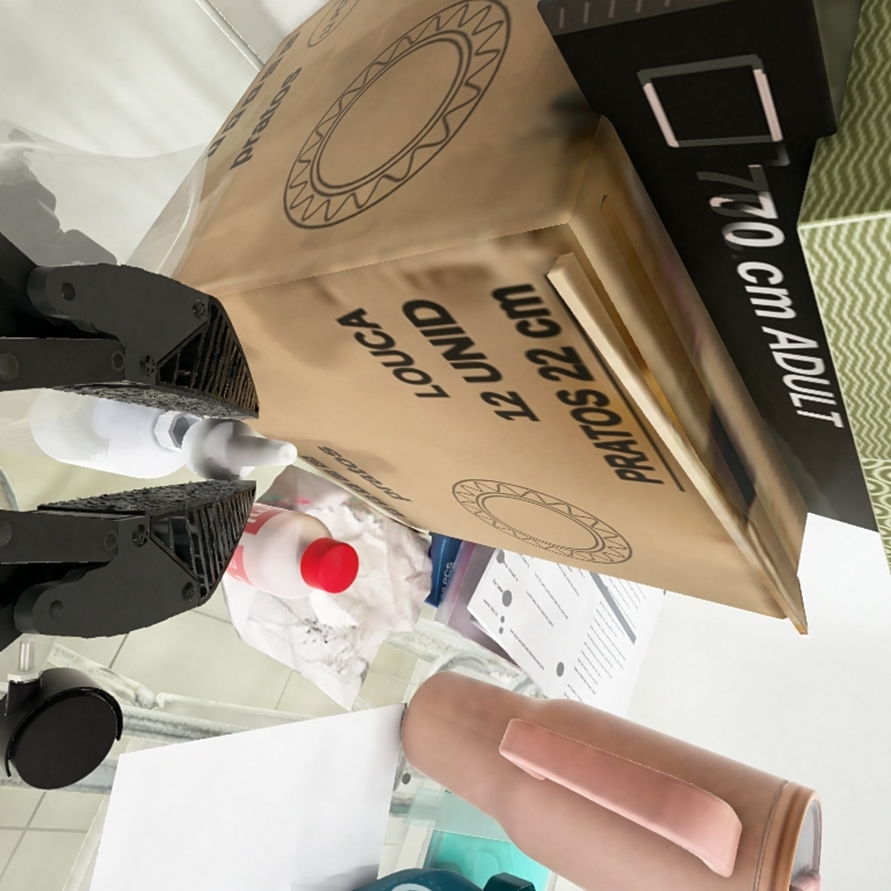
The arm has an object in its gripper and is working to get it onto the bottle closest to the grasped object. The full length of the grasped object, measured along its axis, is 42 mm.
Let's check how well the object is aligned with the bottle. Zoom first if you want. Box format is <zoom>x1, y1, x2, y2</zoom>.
<zoom>110, 320, 340, 550</zoom>
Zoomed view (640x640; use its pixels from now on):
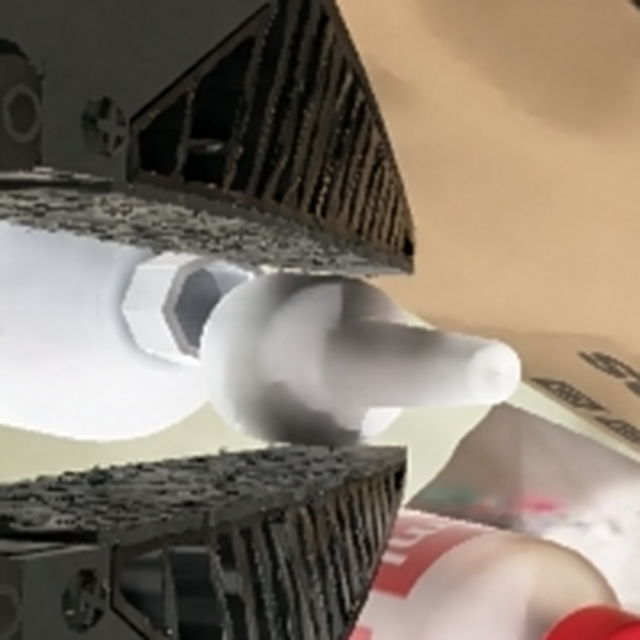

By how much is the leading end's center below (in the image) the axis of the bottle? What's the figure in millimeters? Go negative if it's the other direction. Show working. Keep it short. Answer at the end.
Leading end at [278, 357], bottle at [221, 309]
Gap along the axis ≈ 22.0 mm
Pushed straight on, it lands at [190, 347]
Its miss has a component of 41.2 px toward the bottom of the picture
Scale that way ≈ 8.14 px/mm
Offset = 41.2 / 8.14 = 5.1 mm
So: 5.1

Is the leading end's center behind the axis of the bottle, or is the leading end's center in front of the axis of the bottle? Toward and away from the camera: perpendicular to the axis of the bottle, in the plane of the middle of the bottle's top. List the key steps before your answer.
Leading end at [278, 357], bottle at [221, 309]
Gap along the axis ≈ 22.0 mm
Pushed straight on, it lands at [190, 347]
Its miss has a component of 26.5 px toward the viewer
Scale that way ≈ 8.01 px/mm
Offset = 26.5 / 8.01 = 3.3 mm
So: In front

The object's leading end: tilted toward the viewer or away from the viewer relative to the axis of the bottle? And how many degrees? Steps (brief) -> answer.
If it were straight, the object would be seen about 27° from end-on
It's seen about 29° from end-on
Its back end leans 29 - 27 = 2° away from the viewer, so its leading end points toward the viewer
So: Toward, 2°

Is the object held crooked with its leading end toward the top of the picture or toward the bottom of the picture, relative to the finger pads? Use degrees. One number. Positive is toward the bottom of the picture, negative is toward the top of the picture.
0

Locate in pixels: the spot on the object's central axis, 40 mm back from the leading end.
[485, 371]

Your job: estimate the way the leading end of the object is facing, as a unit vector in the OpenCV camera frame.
[-0.76, -0.03, 0.65]

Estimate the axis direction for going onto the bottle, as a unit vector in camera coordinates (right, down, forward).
[-0.74, -0.05, 0.67]

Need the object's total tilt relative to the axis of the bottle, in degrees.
2°
